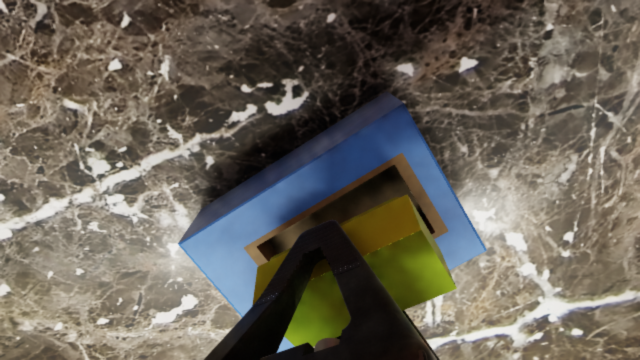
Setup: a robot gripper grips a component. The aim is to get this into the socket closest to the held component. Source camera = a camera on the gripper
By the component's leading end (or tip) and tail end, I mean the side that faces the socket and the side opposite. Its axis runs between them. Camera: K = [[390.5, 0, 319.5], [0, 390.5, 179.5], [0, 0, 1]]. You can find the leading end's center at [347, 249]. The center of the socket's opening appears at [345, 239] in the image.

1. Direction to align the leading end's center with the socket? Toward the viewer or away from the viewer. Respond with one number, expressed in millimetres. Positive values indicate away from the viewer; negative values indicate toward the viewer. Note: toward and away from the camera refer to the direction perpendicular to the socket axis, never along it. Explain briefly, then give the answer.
Leading end at [347, 249], socket at [345, 239]
Gap along the axis ≈ 14.1 mm
Pushed straight in, it lands at [344, 232]
Its miss has a component of 6.6 px toward the viewer
Scale that way ≈ 2.08 px/mm
Offset = 6.6 / 2.08 = 3.2 mm
Final answer: +3.2

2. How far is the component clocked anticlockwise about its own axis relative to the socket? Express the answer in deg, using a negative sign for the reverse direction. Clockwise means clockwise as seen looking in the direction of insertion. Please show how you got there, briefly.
Across its leading end, its midline runs from [285, 278] to [415, 217]
Matched to the socket, that would run from [286, 279] to [414, 216]
So it's rolled about 1° clockwise
Final answer: -1

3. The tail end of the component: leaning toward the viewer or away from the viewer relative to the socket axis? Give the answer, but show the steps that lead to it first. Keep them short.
If it were straight, the component would be seen about 30° from end-on
It's seen about 44° from end-on
Its tail end leans 44 - 30 = 14° away from the viewer, so its leading end points toward the viewer
Final answer: Away

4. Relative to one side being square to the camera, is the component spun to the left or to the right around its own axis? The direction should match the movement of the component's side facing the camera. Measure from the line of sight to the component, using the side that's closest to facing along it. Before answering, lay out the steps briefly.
Across its leading end, its midline runs from [285, 278] to [415, 217]
Square to the camera, that would run from [274, 259] to [421, 239]
So it's rolled about 23° to the left
Final answer: Left
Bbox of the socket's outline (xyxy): [256, 164, 435, 305]
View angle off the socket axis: 29°
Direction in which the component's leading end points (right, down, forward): [-0.04, -0.55, 0.84]
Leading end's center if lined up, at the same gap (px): [348, 256]
